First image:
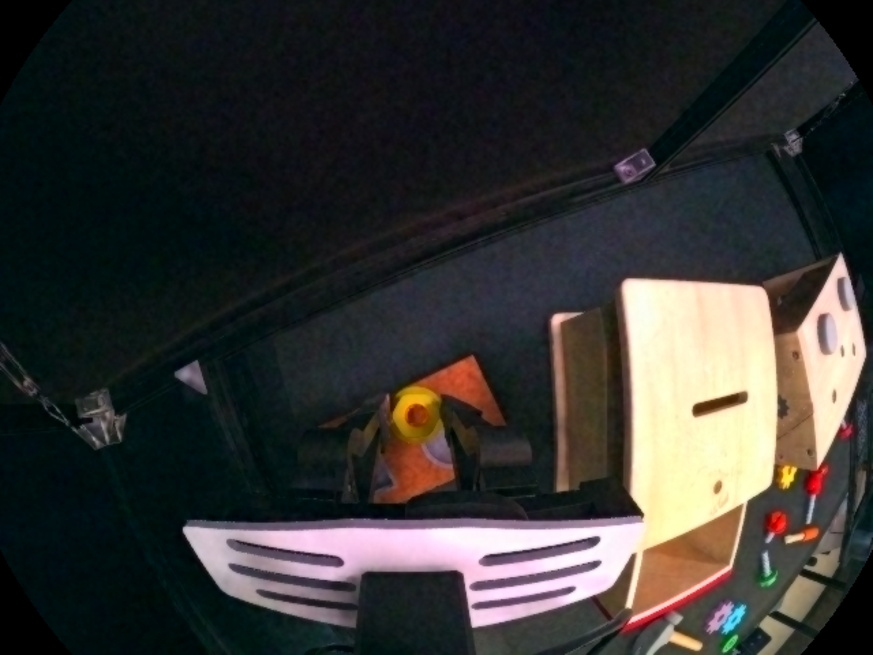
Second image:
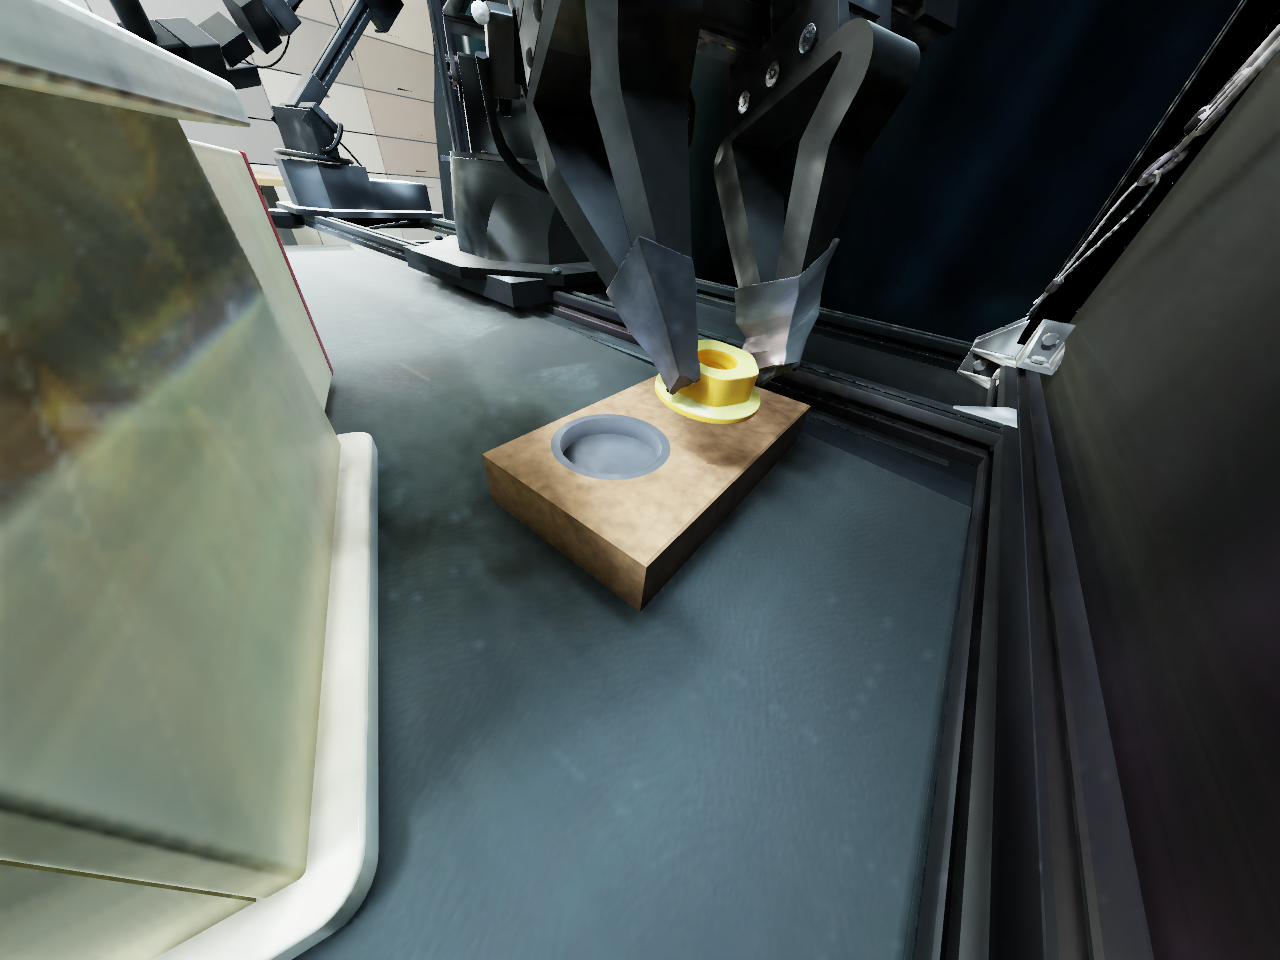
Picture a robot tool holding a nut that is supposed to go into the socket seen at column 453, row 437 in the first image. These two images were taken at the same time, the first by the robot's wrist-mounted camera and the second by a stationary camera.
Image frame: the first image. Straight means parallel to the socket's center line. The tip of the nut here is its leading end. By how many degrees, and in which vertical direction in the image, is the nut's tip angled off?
6° down

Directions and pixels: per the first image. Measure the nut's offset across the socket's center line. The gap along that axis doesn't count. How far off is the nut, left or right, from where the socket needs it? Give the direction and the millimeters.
25 mm left

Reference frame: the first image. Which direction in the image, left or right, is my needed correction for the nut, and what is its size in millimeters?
Right, 25 mm

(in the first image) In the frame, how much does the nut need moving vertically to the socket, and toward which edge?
18 mm, toward the bottom edge

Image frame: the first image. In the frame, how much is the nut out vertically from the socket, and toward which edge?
18 mm, toward the top edge
